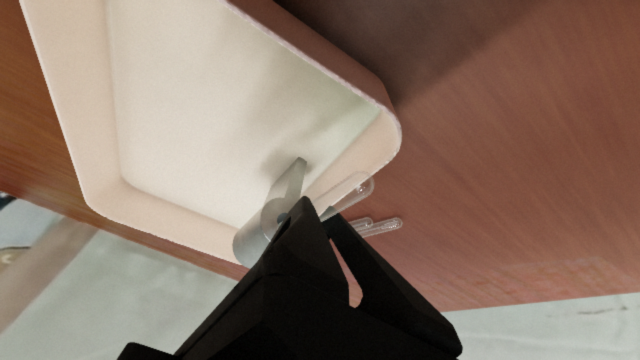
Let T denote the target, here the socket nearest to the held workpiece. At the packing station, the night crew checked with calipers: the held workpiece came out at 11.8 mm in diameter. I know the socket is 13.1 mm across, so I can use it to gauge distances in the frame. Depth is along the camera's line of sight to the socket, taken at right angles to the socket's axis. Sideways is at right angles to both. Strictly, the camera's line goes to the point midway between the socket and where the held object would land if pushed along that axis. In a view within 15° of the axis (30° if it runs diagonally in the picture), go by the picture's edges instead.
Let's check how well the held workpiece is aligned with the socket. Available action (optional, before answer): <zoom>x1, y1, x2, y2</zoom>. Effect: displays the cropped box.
<zoom>240, 190, 340, 290</zoom>
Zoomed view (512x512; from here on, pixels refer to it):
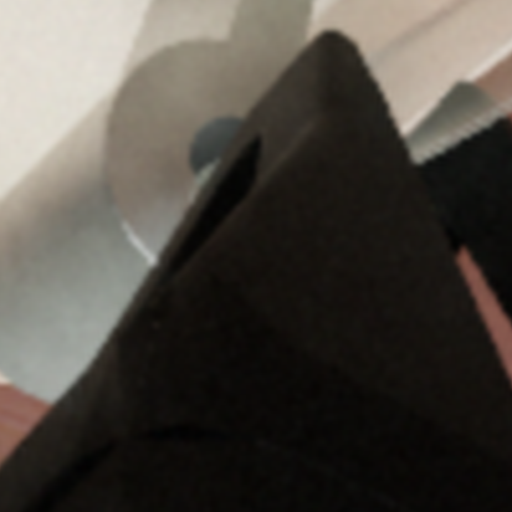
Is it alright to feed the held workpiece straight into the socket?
Not yet. Swing the held workpiece's tail end 2° up in the image and 4° away from the camera, pivoting on its leading end. Shift the held workpiece 4 mm up in the image and 10 mm away from the camera. Then guide it straight in.
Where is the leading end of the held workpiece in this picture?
(234, 208)
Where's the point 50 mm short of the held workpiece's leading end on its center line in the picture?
(483, 54)
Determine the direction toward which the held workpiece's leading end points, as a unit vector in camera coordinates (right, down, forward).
[-0.55, 0.43, 0.72]
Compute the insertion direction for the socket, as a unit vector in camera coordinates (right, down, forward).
[-0.57, 0.48, 0.67]
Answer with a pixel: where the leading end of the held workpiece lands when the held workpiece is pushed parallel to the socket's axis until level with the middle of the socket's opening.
(203, 231)
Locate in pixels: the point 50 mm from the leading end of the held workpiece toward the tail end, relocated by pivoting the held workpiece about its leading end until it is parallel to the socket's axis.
(490, 23)
